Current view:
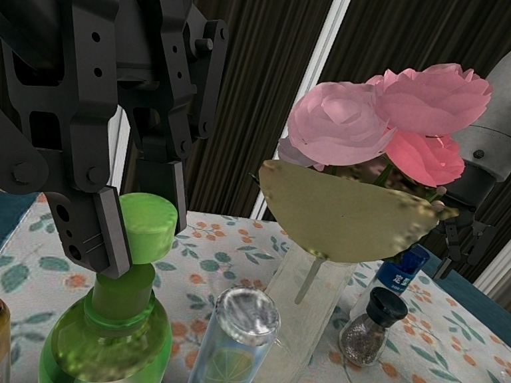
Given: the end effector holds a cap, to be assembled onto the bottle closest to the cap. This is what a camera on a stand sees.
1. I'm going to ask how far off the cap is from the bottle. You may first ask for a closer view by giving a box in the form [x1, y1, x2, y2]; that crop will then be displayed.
[60, 180, 190, 310]
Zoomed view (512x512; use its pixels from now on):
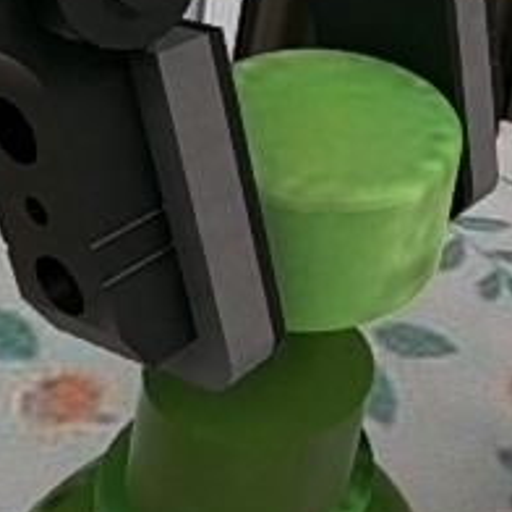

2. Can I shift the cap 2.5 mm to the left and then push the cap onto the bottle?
No. Swing the cap's upper end 3° to the right and 5° further from the camera, pivoting on its bottom. Then make that move, and slide it straight on.
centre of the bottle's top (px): [264, 364]
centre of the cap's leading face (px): [313, 239]
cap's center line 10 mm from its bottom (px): [322, 172]
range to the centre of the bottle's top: 14.9 cm
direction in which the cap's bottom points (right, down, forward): [-0.31, 0.84, 0.46]
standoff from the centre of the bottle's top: 19.1 mm
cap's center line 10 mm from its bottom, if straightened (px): [328, 169]
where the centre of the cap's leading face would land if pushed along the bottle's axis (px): [286, 363]
